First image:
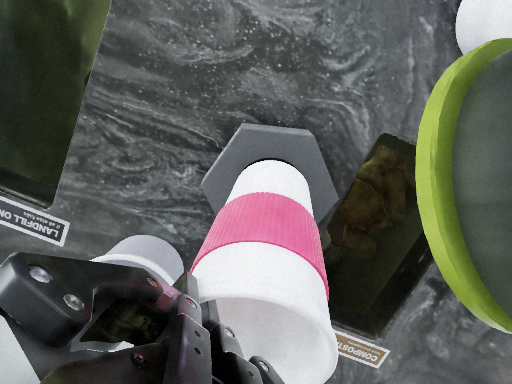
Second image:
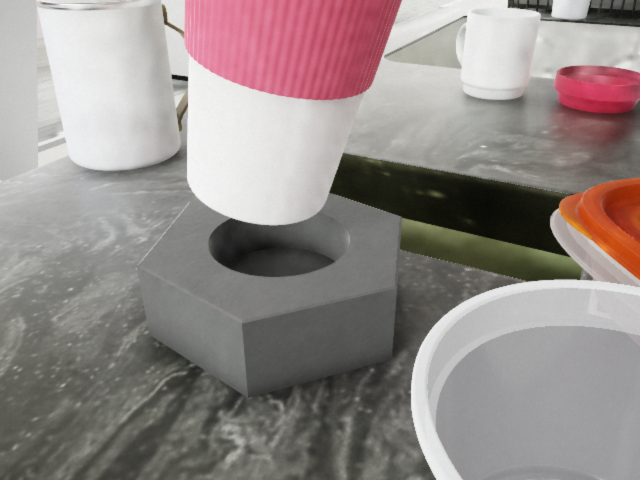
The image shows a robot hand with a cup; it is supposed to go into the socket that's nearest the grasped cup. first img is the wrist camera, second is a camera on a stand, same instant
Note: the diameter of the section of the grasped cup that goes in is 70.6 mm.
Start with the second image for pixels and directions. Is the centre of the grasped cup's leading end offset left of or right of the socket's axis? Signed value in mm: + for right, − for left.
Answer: -9.2
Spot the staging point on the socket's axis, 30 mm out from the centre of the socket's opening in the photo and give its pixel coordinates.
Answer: (277, 184)
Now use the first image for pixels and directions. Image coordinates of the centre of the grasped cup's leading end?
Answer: (271, 192)
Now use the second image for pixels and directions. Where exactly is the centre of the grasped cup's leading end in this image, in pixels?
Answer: (257, 185)
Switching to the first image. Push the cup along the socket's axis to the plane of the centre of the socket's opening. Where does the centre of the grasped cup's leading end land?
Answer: (270, 183)
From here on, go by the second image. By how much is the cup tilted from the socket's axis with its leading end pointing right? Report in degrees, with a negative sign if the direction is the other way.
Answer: -12
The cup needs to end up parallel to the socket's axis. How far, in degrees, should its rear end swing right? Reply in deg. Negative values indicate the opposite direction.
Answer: -12
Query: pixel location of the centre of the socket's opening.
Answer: (279, 238)
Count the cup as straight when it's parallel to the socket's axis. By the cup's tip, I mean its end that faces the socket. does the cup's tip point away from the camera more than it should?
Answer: yes
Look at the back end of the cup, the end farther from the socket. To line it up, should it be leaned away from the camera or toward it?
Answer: Away
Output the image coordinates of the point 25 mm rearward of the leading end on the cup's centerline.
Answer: (266, 139)
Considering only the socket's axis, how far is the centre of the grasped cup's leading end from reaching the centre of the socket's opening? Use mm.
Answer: 29.1 mm
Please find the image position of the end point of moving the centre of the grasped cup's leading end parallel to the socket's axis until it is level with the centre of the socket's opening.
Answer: (261, 238)
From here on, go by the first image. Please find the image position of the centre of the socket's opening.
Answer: (270, 192)
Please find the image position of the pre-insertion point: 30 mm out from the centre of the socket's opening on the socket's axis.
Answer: (271, 202)
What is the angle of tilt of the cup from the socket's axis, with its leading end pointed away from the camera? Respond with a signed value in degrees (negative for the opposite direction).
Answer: -12
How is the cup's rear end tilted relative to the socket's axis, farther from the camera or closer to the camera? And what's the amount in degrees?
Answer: 12° farther
